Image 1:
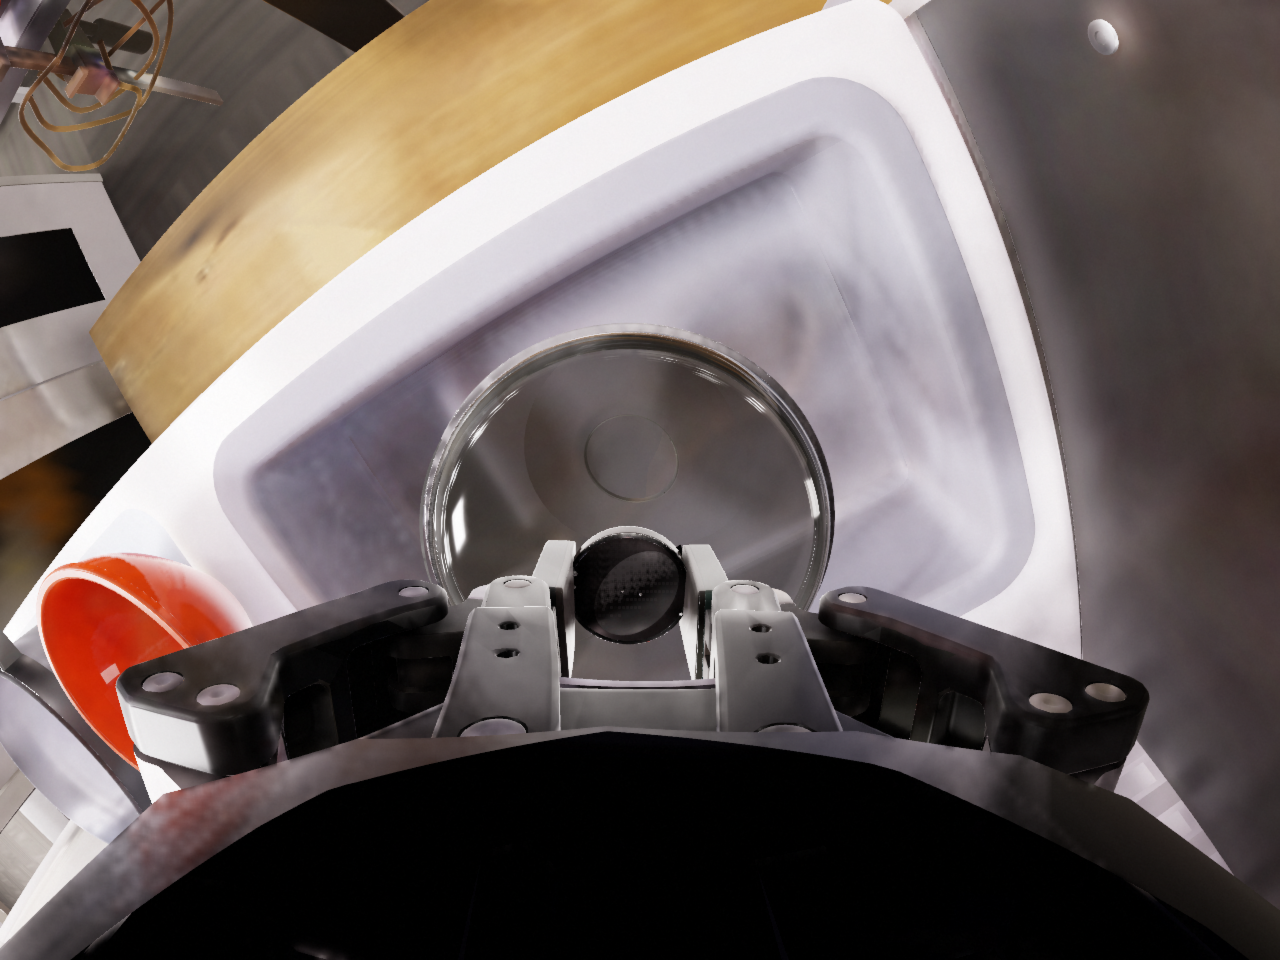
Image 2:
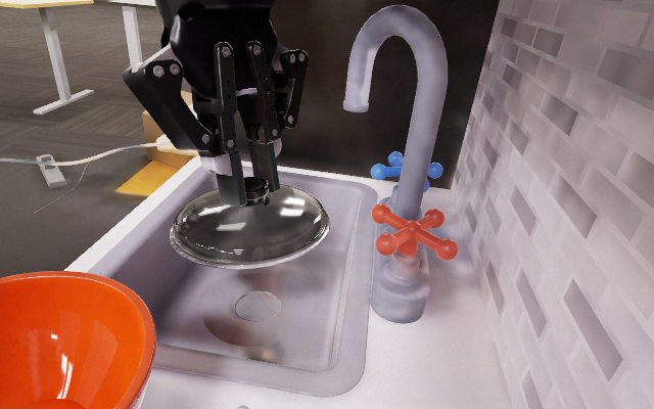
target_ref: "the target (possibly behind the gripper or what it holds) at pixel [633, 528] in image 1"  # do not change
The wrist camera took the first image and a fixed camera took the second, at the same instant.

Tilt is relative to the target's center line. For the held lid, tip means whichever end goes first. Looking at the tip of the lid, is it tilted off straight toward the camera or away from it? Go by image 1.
Away
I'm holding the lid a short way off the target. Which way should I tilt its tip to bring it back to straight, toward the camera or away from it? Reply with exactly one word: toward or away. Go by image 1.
toward
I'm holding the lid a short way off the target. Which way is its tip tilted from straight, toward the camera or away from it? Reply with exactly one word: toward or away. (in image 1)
away
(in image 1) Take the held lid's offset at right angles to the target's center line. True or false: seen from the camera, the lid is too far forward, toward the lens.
True
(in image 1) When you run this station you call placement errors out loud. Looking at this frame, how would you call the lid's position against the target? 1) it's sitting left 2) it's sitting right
1
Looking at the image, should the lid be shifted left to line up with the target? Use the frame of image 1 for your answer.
No
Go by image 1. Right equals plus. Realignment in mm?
1 mm
